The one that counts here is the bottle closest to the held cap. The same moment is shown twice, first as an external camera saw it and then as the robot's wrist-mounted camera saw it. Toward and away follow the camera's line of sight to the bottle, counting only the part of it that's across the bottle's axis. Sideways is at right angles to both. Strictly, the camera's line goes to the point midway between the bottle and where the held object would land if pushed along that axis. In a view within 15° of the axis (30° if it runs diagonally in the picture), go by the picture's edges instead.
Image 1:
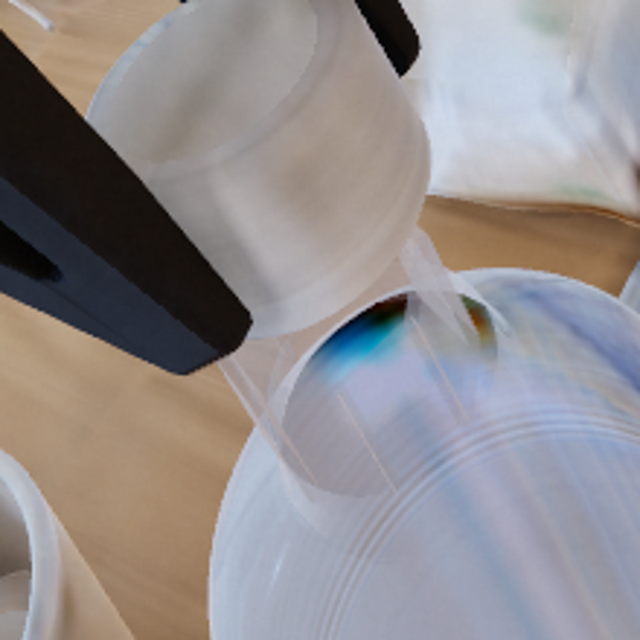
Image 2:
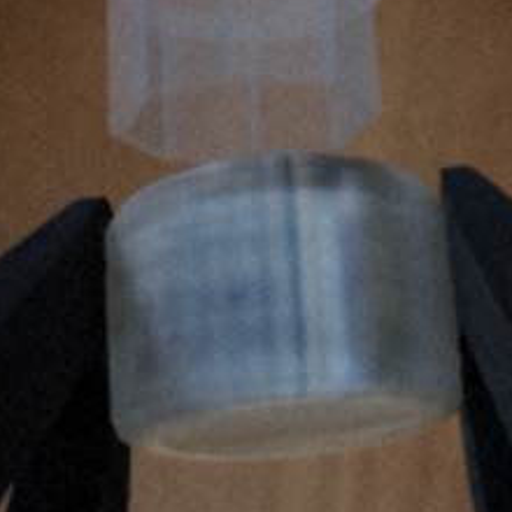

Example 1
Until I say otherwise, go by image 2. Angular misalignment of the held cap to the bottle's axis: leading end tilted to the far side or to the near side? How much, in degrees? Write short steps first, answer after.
If it were straight, the held cap would be seen about 74° from end-on
It's seen about 70° from end-on
Its back end leans 74 - 70 = 4° to the near side, so its leading end points to the far side
Answer: far side, 4°
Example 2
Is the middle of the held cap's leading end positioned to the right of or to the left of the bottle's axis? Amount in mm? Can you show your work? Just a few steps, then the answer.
Leading end at (276, 208), bottle at (245, 124)
Gap along the axis ≈ 7.8 mm
Pushed straight on, it lands at (272, 123)
Its miss has a component of 26.9 px right
Scale that way ≈ 11.3 px/mm
Offset = 26.9 / 11.3 = 2.4 mm
Answer: right, 2.4 mm
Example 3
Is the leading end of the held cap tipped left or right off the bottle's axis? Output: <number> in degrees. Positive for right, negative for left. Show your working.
Leading end at (276, 208)
10 mm back along its center line: (284, 319)
If it were straight, that would be at (282, 321)
The difference has a component of 1.4 px right
At about 11.9 px/mm, that's 1.4 / 11.9 = 0.1 mm
Its back end leans asin(0.1 / 10) = 1° that way, so its leading end points left
Answer: -1
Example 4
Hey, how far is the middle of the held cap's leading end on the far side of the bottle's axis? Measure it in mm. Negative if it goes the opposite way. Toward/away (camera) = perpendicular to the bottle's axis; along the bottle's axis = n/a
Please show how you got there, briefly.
Image 2: leading end at (276, 208), bottle at (245, 124)
Image 1: leading end at (301, 216), bottle at (316, 289)
Let g be the gap along the axis, d the offset away from image 2's camera, and s the offset to the right in image 2
s ≈ 2.4 mm
In image 2 it looks 7.4 mm out along the axis: 0.94 g + 0.34 d = 7.4
In image 1 it looks 6.1 mm out along the axis: 0.7 g - 0.64 d + 0.33 s = 6.1
Solving: g = 7.8 mm, d = 0.2 mm
Answer: 0.2
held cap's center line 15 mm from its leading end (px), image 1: (233, 102)
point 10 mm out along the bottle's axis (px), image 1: (277, 220)
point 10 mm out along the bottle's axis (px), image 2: (250, 233)
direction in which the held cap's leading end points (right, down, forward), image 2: [-0.09, -0.92, 0.39]
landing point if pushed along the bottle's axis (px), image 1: (331, 269)
